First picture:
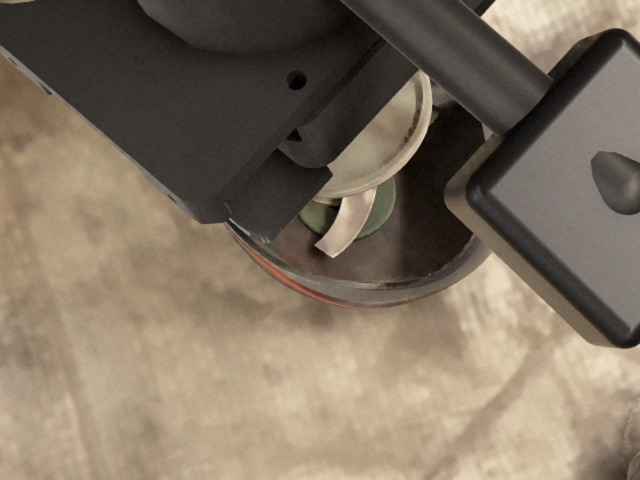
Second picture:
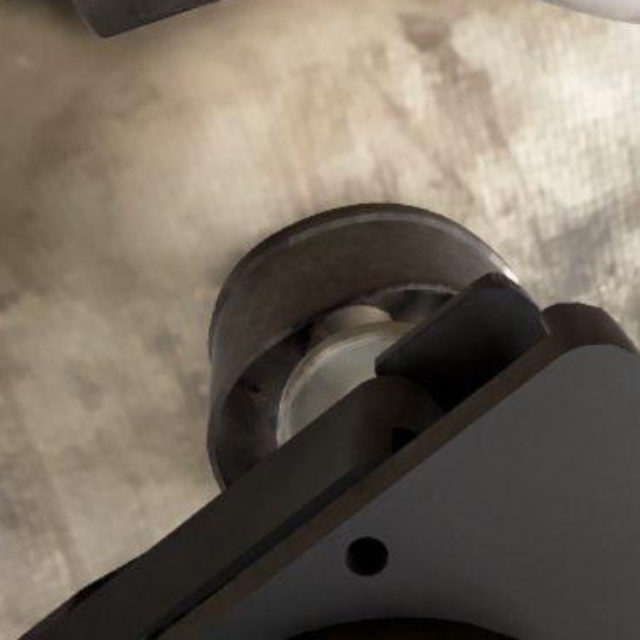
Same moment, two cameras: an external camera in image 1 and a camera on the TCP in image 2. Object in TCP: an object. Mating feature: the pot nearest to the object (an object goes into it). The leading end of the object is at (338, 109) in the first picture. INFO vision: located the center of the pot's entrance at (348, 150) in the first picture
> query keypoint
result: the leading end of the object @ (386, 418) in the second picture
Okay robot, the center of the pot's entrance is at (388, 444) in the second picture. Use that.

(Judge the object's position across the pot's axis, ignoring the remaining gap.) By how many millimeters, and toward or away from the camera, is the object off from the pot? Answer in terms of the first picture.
8.1 mm away from the camera.

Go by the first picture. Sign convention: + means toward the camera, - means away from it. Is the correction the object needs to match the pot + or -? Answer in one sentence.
The correction is +.

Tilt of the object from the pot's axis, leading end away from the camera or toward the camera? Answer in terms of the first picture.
Away

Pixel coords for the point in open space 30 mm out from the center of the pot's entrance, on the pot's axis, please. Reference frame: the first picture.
(357, 110)

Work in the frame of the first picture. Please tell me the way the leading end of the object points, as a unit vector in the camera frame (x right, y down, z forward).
[0.11, 0.23, 0.97]

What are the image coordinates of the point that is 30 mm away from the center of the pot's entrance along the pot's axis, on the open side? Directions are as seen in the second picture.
(421, 529)

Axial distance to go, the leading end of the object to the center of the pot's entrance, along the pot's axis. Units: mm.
4.7 mm

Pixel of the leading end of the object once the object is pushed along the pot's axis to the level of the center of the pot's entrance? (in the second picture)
(381, 407)

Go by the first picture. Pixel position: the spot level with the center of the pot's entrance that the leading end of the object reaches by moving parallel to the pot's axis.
(337, 115)

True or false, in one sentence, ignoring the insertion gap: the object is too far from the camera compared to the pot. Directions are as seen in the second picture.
False, it is not too far from the camera.
